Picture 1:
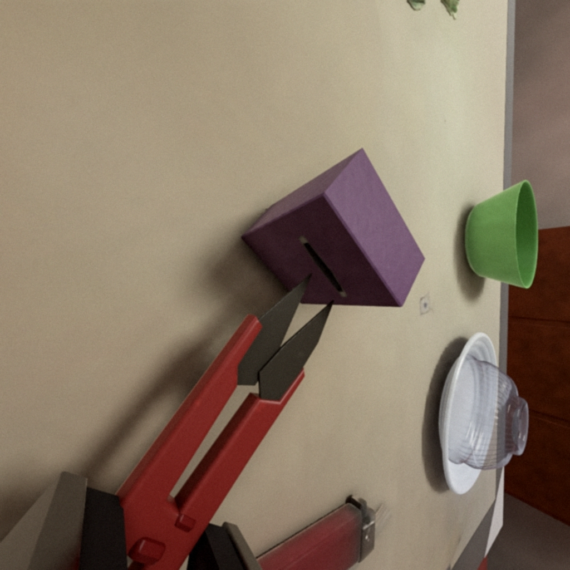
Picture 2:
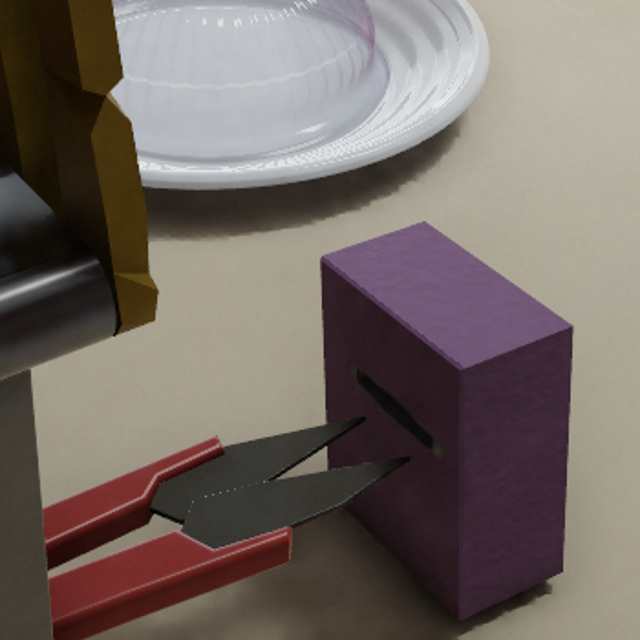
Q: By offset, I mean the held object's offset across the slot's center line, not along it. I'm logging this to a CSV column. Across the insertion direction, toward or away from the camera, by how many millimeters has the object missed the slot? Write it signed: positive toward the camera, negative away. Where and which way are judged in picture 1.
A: -3.5
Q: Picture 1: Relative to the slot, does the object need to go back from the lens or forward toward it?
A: Forward toward the lens, 3.5 mm.
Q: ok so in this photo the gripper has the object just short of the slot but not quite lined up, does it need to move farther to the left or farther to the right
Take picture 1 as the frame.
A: farther to the left
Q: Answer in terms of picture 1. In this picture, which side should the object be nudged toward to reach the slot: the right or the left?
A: It should be nudged toward the left.
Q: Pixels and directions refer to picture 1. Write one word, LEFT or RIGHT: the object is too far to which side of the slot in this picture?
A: RIGHT
